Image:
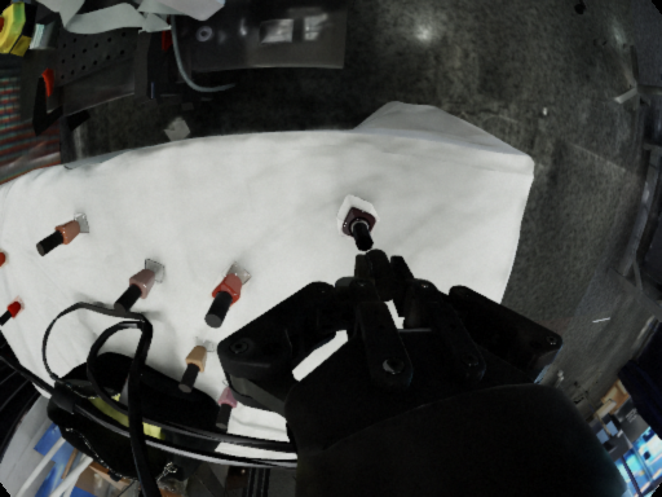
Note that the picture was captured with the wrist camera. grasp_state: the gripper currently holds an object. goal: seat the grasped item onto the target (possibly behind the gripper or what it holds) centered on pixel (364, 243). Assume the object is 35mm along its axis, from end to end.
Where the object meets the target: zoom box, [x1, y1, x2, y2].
[310, 180, 440, 310]
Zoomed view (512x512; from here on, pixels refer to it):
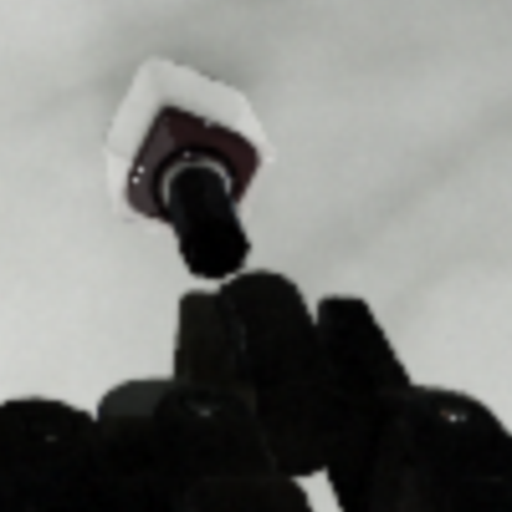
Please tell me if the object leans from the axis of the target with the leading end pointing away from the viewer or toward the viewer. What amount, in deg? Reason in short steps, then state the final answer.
If it were straight, the object would be seen about 30° from end-on
It's seen about 30° from end-on
Its back end leans 30 - 30 = 0°
Answer: 0 degrees
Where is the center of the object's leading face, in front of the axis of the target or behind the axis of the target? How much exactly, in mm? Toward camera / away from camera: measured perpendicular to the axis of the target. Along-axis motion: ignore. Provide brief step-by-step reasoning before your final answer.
Leading end at (255, 315), target at (215, 250)
Gap along the axis ≈ 20.9 mm
Pushed straight on, it lands at (237, 261)
Its miss has a component of 16.8 px away from the viewer
Scale that way ≈ 4.93 px/mm
Offset = 16.8 / 4.93 = 3.4 mm
Answer: 3.4 mm behind
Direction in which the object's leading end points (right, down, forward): [-0.02, -0.44, 0.90]
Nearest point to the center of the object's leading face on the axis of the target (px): (232, 303)
